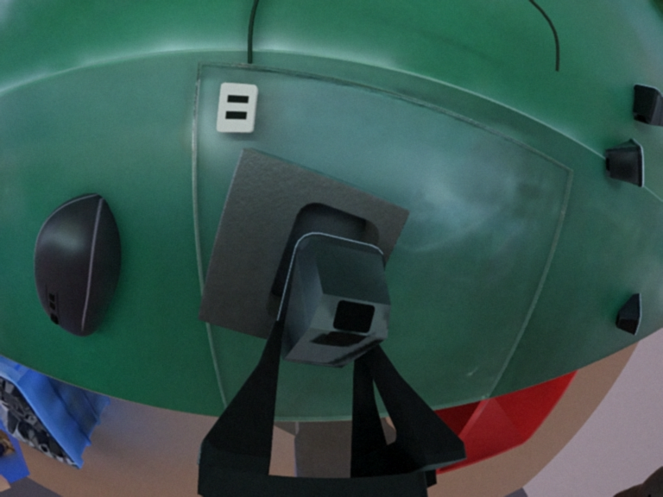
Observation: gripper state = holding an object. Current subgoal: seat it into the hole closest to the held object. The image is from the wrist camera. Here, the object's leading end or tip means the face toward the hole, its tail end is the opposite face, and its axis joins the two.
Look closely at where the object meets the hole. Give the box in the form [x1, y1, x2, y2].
[180, 170, 450, 440]
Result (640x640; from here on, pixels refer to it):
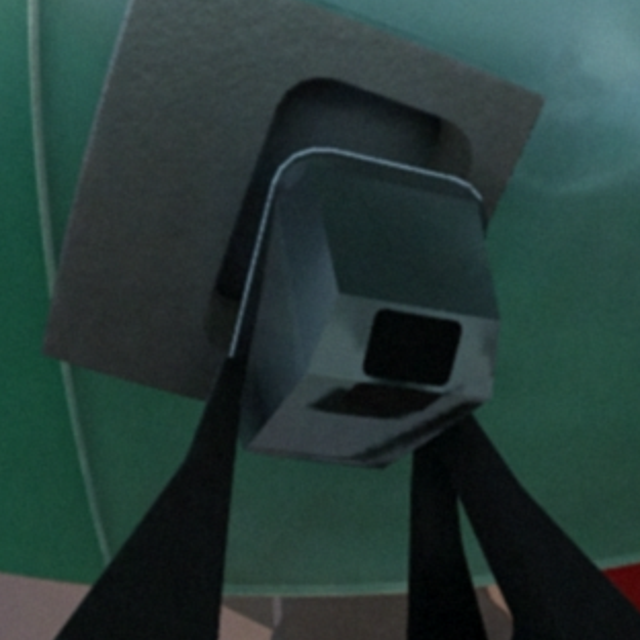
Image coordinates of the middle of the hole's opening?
(333, 245)
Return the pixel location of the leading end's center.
(345, 310)
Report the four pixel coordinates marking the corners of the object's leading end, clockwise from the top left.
(283, 135), (494, 185), (393, 439), (216, 413)
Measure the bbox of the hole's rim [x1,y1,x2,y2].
[193, 63, 486, 389]
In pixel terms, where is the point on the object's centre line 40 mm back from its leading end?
(371, 435)
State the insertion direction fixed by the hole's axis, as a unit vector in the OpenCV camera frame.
[-0.14, -0.35, 0.93]
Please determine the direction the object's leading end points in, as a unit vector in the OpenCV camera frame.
[-0.12, -0.37, 0.92]
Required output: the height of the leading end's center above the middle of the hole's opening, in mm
10.8 mm
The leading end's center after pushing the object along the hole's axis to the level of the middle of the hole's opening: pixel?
(340, 286)
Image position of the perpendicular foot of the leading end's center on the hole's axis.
(338, 267)
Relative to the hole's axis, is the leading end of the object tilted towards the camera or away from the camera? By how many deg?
towards, 1°
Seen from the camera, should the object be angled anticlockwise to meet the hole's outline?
No
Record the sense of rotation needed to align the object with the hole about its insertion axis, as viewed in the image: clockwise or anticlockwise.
clockwise
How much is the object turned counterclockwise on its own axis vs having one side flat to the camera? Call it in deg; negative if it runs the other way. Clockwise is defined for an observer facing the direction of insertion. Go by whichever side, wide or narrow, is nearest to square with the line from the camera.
-25
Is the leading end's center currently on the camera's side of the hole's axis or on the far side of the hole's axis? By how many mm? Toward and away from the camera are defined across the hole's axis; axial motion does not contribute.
far side, 10.5 mm
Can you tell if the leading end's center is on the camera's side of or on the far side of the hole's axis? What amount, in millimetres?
far side, 10.5 mm
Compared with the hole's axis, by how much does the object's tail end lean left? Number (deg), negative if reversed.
1
